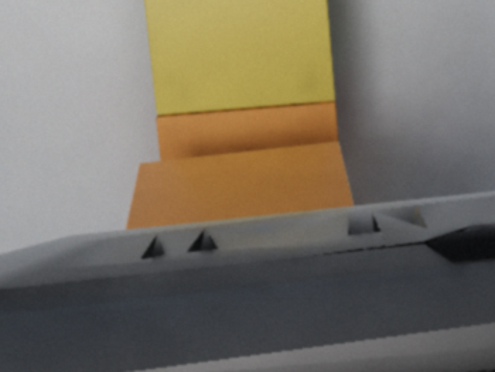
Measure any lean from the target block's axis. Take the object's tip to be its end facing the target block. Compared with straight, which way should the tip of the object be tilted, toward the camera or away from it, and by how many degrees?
Away from the camera, 9°
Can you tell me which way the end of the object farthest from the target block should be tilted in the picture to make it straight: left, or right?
Left
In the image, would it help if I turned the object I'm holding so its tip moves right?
Yes
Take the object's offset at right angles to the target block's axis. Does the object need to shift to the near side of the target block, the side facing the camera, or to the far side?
near
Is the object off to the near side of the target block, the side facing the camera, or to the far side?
far
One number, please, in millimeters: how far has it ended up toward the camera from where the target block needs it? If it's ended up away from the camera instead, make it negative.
-3.0 mm
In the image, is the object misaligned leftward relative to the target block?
No
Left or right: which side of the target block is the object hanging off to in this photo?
right
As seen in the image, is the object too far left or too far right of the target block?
Too far right
